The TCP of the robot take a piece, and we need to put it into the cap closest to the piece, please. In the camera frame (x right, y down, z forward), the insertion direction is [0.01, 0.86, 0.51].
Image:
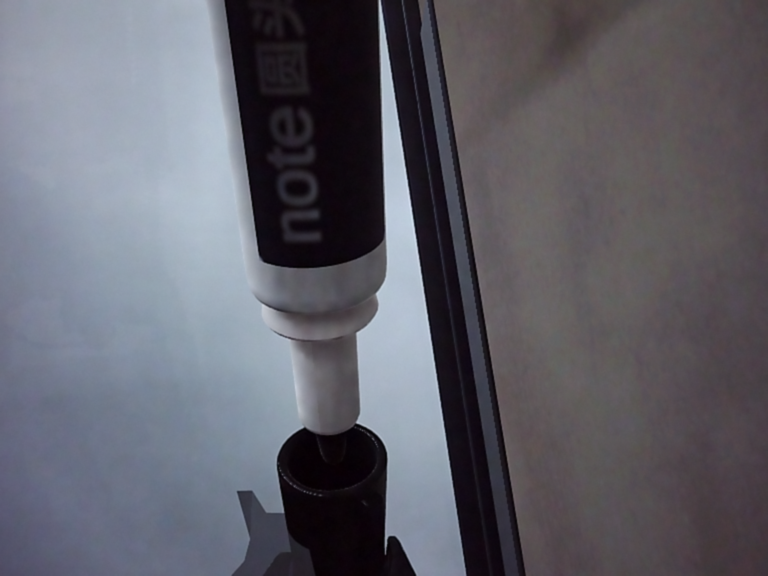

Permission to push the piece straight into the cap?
No. Move the piece 3 mm further from the camera. Then guide it straight in.
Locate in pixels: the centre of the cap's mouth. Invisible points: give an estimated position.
(332, 455)
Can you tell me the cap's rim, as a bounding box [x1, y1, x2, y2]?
[286, 425, 377, 489]
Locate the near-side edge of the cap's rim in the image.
(333, 489)
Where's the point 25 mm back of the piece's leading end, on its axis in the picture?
(318, 290)
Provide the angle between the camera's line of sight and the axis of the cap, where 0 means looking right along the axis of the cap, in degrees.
47°
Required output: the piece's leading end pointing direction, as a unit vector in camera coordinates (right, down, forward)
[0.03, 0.86, 0.51]
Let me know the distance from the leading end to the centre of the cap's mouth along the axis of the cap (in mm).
2 mm
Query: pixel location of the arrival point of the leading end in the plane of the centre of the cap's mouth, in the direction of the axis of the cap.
(334, 471)
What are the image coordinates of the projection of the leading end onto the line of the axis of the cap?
(331, 446)
